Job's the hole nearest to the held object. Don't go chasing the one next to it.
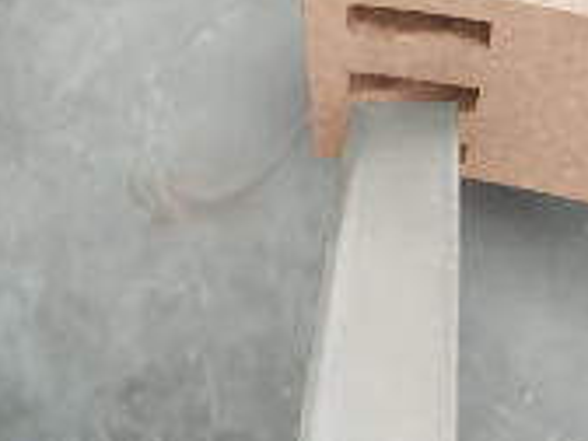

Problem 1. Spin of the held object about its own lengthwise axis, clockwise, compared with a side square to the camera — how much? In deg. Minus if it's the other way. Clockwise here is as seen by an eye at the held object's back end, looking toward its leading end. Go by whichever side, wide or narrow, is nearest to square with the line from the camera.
-10
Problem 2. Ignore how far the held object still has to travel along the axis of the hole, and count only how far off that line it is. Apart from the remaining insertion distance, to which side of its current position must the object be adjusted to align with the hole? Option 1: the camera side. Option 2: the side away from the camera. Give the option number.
2
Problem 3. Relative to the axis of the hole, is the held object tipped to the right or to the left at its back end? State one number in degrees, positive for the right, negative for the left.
4
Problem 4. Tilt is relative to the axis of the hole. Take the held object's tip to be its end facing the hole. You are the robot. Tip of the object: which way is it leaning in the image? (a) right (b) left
b
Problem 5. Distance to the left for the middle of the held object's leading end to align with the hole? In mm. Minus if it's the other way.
-0.6
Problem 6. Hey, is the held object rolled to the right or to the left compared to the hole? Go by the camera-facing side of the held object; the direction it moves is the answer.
left
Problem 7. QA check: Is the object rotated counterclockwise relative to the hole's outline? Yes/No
Yes
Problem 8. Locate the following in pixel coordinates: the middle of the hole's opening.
(412, 92)
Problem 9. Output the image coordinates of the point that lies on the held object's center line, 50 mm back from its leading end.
(381, 394)
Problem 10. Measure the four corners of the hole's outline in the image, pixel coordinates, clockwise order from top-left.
(347, 71), (480, 88), (474, 115), (348, 98)
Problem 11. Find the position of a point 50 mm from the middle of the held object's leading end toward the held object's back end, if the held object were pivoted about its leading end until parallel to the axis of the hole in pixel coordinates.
(353, 388)
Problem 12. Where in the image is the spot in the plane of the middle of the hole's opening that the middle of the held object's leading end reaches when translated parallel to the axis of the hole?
(411, 81)
